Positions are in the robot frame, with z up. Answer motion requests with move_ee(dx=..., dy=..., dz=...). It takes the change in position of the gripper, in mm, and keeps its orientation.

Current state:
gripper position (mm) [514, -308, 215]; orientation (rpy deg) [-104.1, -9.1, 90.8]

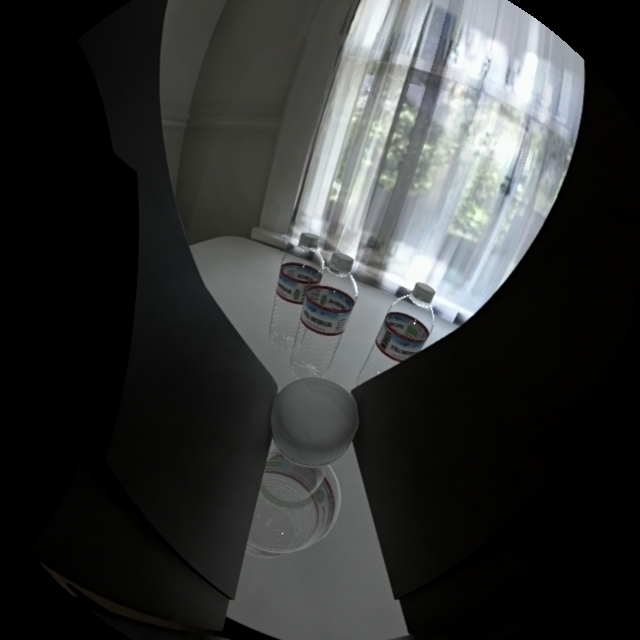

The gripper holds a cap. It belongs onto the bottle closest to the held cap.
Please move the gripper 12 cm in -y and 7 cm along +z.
move_ee(dx=0, dy=-120, dz=70)
